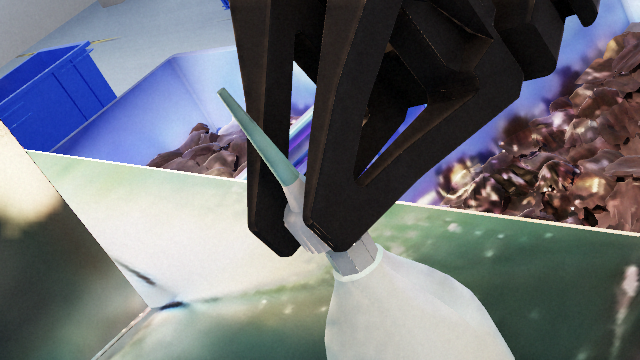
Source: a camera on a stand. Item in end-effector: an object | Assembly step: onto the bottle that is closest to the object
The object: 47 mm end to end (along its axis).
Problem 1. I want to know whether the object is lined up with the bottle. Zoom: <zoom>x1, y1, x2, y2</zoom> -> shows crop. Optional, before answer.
<zoom>190, 110, 410, 330</zoom>
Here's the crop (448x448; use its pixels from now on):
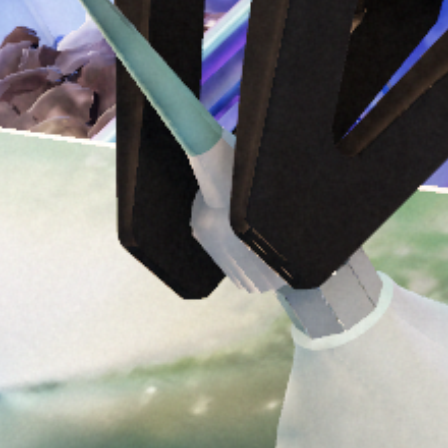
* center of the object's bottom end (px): [286, 244]
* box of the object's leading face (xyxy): [231, 195, 343, 295]
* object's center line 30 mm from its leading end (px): [149, 70]
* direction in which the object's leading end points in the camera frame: [0.53, 0.69, 0.49]
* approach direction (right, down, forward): [0.47, 0.77, 0.44]
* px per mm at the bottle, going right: 8.1
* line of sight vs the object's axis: 57.2 deg
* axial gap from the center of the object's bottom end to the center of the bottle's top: 3.1 mm
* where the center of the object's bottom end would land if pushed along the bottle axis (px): [298, 263]

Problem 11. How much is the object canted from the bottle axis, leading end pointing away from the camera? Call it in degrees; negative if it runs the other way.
+3.6

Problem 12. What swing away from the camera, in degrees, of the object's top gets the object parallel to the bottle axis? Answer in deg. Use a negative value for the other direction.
+3.6

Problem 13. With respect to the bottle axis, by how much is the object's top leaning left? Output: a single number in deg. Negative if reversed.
+5.2

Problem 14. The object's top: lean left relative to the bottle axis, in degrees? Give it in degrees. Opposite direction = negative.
+5.2

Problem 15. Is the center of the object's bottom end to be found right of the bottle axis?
no

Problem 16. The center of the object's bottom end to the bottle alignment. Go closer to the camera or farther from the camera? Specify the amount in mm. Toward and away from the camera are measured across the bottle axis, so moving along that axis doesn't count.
closer, 1.1 mm
